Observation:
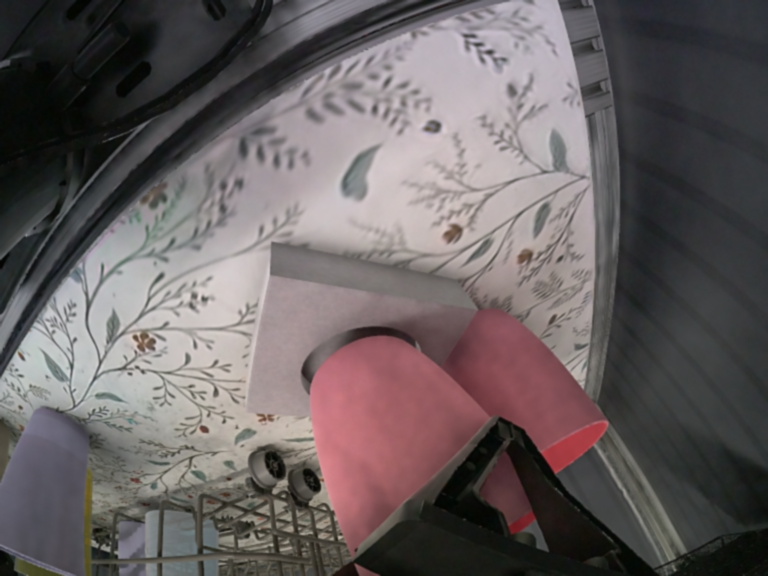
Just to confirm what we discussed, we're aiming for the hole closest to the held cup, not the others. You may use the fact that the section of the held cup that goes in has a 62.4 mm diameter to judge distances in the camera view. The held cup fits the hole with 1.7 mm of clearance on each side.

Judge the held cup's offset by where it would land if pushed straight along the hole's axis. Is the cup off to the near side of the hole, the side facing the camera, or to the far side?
near
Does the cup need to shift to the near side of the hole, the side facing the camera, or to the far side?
far
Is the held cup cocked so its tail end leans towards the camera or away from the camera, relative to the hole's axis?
Towards
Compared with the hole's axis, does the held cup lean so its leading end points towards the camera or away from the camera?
Away
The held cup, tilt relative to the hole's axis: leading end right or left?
Left
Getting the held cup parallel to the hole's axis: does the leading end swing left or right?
Right
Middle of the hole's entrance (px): (362, 372)
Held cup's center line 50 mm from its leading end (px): (406, 454)
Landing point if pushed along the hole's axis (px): (361, 370)
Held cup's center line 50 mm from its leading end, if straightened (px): (388, 463)
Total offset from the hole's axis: 1.8 mm
